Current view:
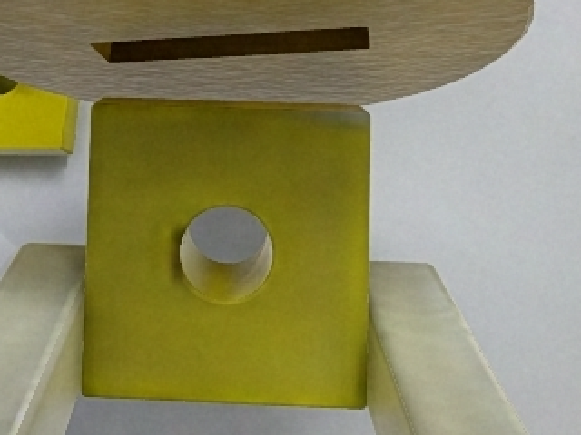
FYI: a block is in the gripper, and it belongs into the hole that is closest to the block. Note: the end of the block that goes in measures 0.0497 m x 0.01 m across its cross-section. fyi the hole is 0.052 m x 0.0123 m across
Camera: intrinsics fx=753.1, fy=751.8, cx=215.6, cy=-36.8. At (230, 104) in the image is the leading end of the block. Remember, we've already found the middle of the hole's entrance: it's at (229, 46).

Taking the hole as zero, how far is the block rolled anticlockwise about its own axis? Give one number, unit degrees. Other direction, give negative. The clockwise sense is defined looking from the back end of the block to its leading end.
-10

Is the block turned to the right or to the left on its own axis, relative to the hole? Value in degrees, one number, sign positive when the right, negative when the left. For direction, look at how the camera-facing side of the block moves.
10

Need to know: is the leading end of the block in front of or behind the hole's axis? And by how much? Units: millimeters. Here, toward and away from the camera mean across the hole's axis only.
behind, 0.1 mm

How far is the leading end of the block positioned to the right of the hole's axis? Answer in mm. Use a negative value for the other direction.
0.2

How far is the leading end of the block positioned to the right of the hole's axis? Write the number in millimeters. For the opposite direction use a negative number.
0.2

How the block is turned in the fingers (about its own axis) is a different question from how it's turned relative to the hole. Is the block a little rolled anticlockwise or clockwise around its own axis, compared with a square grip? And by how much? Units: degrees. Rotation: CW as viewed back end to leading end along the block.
anticlockwise, 1°

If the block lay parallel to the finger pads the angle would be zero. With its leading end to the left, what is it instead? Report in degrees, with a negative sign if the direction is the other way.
0

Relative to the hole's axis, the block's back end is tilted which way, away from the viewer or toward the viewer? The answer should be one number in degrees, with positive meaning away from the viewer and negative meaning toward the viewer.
22

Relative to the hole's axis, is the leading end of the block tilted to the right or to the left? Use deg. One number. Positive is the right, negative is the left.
1

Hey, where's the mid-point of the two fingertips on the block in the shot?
(225, 286)

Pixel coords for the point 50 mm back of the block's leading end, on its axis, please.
(223, 384)

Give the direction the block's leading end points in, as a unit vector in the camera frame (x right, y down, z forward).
[0.03, -1.00, 0.05]

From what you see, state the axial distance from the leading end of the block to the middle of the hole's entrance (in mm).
11.1 mm

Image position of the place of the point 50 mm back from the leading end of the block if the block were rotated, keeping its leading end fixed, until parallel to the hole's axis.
(228, 421)

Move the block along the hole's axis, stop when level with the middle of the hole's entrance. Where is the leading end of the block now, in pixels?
(230, 46)

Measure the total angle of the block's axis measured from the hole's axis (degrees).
22°
